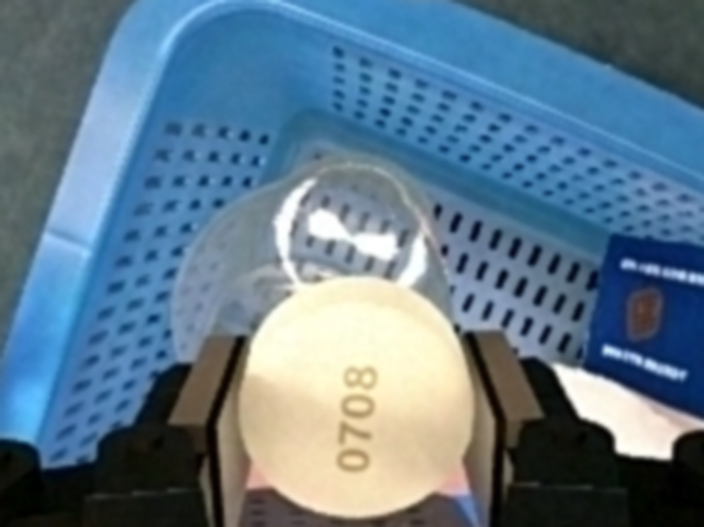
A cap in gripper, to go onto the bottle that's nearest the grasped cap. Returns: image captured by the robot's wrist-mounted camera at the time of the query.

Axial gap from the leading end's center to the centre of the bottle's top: 0.52 cm
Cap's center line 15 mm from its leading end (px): (356, 416)

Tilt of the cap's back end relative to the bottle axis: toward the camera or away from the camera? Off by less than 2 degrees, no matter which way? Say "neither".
Away
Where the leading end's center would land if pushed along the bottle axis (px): (358, 368)

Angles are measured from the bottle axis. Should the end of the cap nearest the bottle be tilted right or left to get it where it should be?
right

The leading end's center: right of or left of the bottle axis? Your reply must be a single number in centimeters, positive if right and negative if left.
+1.12

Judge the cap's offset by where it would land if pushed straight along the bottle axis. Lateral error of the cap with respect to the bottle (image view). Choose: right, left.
Right
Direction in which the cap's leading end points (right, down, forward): [0.03, -0.23, 0.97]
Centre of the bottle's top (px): (289, 365)
